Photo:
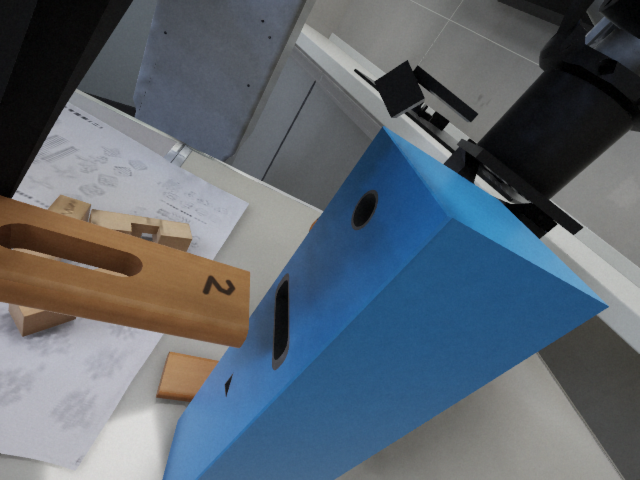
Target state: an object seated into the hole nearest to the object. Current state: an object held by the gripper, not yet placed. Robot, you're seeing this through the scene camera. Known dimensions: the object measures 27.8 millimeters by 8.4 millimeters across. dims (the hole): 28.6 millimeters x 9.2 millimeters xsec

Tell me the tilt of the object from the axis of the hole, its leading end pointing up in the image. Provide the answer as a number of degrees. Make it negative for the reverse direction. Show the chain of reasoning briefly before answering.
Leading end at (244, 306)
50 mm back along its center line: (53, 257)
If it were straight, that would be at (60, 248)
The difference has a component of 10.7 px down in the image
At about 4.2 px/mm, that's 10.7 / 4.2 = 2.5 mm
Its tail end leans asin(2.5 / 50) = 3° that way, so its leading end points up in the image
=> 3
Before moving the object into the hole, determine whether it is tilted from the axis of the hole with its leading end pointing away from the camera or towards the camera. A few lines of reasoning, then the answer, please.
Leading end at (244, 306)
50 mm back along its center line: (53, 257)
If it were straight, that would be at (60, 248)
The difference has a component of 2.7 px towards the camera
At about 1.24 px/mm, that's 2.7 / 1.24 = 2.2 mm
Its tail end leans asin(2.2 / 50) = 3° that way, so its leading end points away from the camera
=> Away
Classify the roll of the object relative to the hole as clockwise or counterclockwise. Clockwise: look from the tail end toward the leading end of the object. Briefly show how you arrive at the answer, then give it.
Across its leading end, its midline runs from (242, 344) to (245, 275)
Matched to the hole, that would run from (241, 345) to (246, 274)
So it's rolled about 2° counterclockwise
=> Counterclockwise
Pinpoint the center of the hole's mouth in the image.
(281, 316)
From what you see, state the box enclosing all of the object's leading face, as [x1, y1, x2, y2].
[237, 271, 250, 347]
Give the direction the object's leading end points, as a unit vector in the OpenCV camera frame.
[0.85, 0.33, 0.42]
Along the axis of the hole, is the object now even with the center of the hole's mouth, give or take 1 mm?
No
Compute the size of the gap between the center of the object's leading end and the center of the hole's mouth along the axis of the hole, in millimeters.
12.0
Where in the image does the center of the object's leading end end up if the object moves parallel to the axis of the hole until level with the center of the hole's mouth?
(278, 317)
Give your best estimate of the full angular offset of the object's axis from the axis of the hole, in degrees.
4
